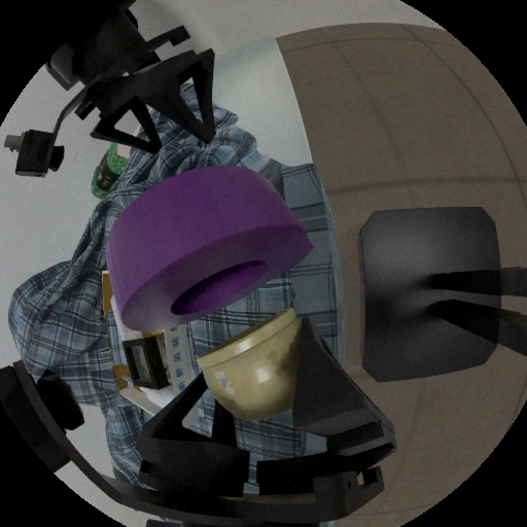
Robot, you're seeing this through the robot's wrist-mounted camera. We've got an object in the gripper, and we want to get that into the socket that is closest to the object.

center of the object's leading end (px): (243,333)
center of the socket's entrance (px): (220,290)
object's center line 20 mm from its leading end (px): (259,359)
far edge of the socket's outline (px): (225,300)
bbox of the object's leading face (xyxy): [195, 306, 291, 359]
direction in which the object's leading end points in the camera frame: [-0.49, -0.85, 0.20]
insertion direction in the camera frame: [-0.49, -0.83, 0.27]
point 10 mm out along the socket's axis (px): (227,302)
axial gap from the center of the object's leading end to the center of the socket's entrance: 34.8 mm
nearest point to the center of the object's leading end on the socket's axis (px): (243,333)
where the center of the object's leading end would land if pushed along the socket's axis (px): (219,287)
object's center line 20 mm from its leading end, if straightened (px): (259,359)

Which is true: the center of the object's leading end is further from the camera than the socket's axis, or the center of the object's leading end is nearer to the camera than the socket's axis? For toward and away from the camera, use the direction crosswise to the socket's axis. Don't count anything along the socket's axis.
nearer

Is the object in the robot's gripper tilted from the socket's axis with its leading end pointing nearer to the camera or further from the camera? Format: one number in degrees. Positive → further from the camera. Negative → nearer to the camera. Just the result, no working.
-4

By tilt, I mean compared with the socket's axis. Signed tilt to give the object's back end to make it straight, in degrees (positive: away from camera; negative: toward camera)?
-4°
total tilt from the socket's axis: 4 degrees
